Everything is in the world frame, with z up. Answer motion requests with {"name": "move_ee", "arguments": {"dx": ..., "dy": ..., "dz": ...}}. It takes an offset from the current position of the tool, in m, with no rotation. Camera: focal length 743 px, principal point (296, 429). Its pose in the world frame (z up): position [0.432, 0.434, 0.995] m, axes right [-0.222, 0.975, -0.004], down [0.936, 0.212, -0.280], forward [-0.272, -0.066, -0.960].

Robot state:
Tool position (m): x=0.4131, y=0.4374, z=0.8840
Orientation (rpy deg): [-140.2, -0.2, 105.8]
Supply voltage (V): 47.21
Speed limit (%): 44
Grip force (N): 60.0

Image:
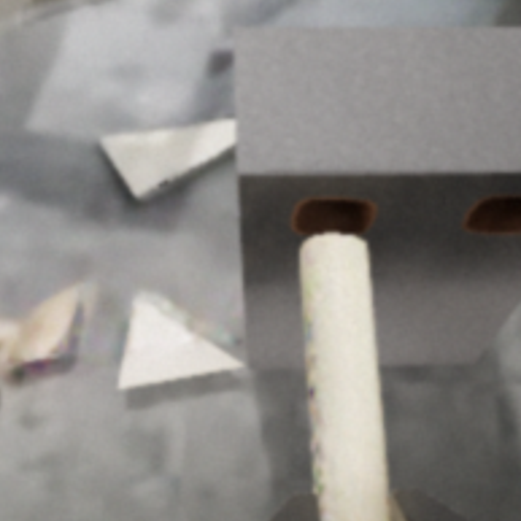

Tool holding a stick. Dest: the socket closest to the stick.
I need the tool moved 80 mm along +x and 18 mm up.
{"name": "move_ee", "arguments": {"dx": 0.0800, "dy": 0.0000, "dz": 0.0180}}
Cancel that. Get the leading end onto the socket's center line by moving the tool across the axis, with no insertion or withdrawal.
{"name": "move_ee", "arguments": {"dx": -0.0003, "dy": 0.0010, "dz": -0.0068}}
